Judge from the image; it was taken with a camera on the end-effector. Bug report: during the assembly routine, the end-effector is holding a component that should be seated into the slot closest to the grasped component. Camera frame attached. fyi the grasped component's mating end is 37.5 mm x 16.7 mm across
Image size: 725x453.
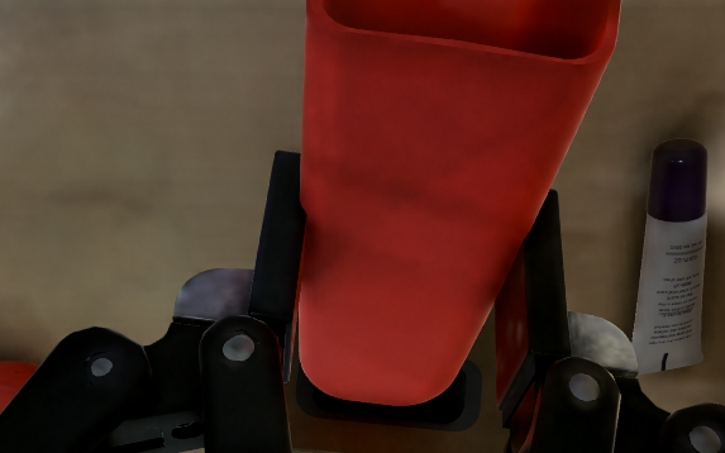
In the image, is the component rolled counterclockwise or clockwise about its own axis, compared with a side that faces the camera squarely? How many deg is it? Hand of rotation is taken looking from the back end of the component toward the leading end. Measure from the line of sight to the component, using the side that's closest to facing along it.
8° counterclockwise
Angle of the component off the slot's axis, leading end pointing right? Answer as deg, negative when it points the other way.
0
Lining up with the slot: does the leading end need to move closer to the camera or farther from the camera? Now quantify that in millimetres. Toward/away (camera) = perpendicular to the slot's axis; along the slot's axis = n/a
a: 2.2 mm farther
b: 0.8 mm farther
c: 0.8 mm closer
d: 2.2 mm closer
a
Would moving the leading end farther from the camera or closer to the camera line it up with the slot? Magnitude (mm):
2.2 mm farther
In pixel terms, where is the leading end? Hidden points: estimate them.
(372,379)
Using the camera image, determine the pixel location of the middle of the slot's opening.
(390,386)
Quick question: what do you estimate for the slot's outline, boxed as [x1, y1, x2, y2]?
[312, 350, 466, 423]
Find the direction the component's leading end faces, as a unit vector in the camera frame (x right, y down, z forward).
[-0.11, 0.56, 0.82]
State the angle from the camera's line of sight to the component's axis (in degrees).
30
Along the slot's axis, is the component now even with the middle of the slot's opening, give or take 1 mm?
no
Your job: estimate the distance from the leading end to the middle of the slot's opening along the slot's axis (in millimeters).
4.7
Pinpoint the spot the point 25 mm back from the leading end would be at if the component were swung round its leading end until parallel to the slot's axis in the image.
(385,324)
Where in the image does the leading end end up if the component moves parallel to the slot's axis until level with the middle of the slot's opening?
(370,388)
